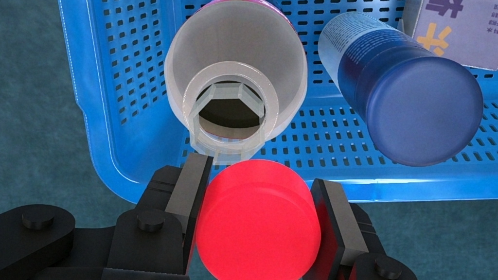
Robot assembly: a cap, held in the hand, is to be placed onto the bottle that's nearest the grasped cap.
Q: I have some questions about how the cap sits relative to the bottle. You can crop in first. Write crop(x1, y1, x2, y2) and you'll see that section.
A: crop(90, 20, 350, 280)
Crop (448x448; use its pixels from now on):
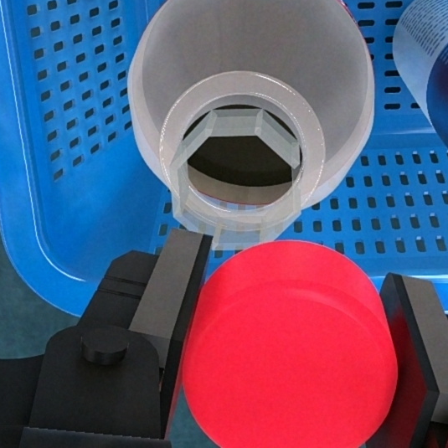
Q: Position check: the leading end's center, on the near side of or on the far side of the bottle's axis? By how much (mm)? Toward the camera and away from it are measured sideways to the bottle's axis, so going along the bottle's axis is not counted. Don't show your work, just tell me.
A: far side, 13.1 mm
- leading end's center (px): (288, 324)
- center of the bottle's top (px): (235, 190)
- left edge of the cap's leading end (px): (193, 318)
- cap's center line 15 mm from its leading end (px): (289, 378)
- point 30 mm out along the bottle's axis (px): (223, 263)
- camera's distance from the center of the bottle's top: 14.2 cm
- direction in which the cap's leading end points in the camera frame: [0.00, -0.35, 0.94]
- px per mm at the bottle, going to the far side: 5.4
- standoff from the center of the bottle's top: 22.3 mm
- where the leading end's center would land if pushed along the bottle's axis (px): (288, 263)
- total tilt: 1°
